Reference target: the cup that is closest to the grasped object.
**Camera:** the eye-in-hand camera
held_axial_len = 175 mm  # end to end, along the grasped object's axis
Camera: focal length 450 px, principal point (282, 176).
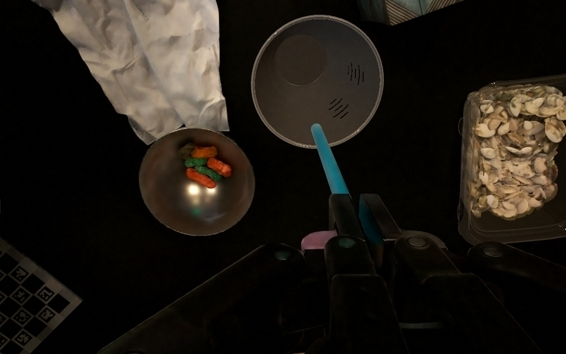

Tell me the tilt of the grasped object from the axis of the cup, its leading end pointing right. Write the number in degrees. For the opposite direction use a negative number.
0
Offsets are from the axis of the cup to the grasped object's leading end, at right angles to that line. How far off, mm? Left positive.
4.8 mm
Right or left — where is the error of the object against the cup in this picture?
Left
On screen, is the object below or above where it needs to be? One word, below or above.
below
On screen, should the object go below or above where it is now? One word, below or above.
above
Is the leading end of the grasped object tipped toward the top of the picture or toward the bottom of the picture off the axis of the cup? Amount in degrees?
1° up
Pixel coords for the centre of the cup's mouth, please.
(317, 85)
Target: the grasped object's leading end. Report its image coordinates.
(316, 128)
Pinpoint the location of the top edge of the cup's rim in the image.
(319, 17)
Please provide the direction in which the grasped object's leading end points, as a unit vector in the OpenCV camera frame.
[-0.03, -0.36, 0.93]
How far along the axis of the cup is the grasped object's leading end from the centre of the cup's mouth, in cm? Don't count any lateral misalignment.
Can't tell exactly when looking along the axis: probably 1.40 to 4.90 cm. A look from the side would help.
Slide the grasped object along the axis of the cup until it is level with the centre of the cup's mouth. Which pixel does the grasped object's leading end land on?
(310, 115)
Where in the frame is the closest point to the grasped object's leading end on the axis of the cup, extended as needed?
(324, 94)
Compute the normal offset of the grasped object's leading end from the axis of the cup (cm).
2.28
